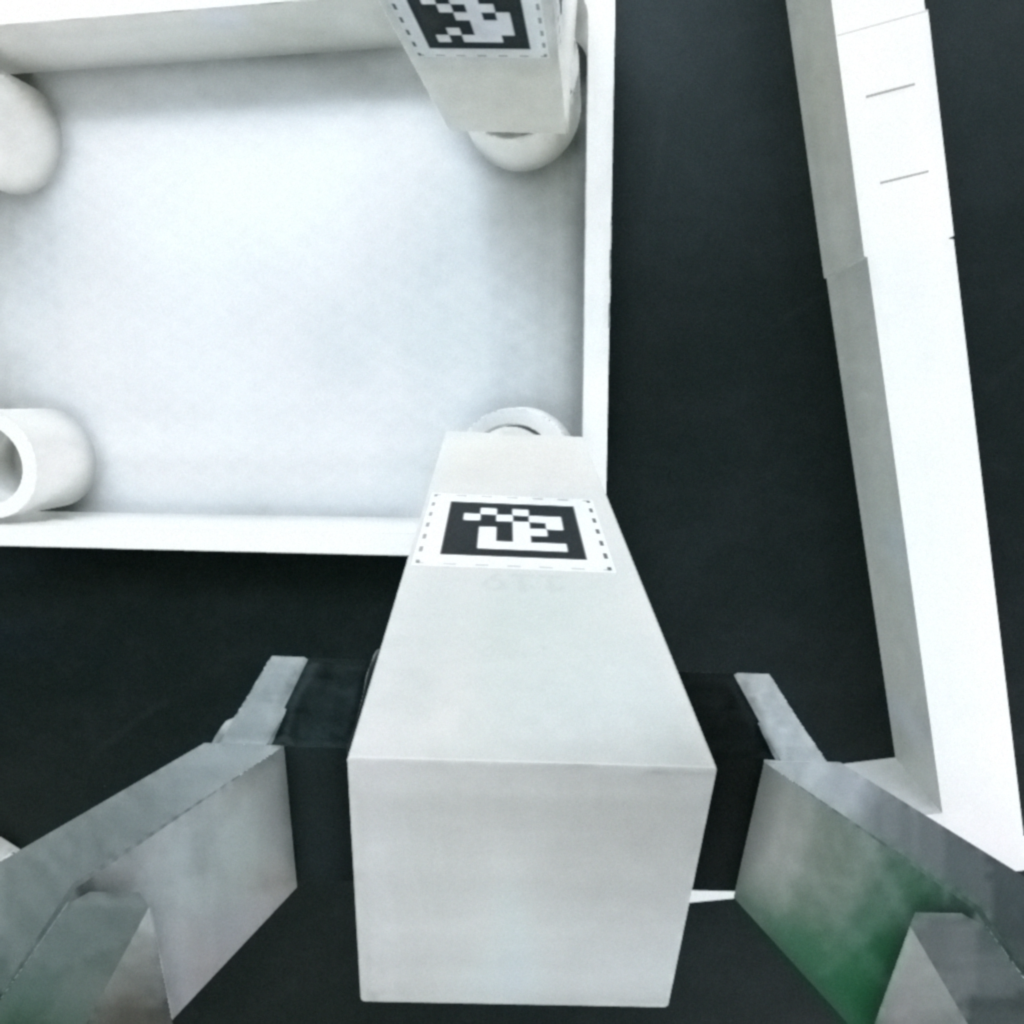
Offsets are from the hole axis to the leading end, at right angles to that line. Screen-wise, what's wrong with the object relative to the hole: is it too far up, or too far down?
It's too far up on the screen.
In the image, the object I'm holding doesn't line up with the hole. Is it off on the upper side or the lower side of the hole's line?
upper
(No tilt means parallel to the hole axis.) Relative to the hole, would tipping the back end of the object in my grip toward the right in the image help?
No
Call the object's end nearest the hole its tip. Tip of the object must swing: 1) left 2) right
2
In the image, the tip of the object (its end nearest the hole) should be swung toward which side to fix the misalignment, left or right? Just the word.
right
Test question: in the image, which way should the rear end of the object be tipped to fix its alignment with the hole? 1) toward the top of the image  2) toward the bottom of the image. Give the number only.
1
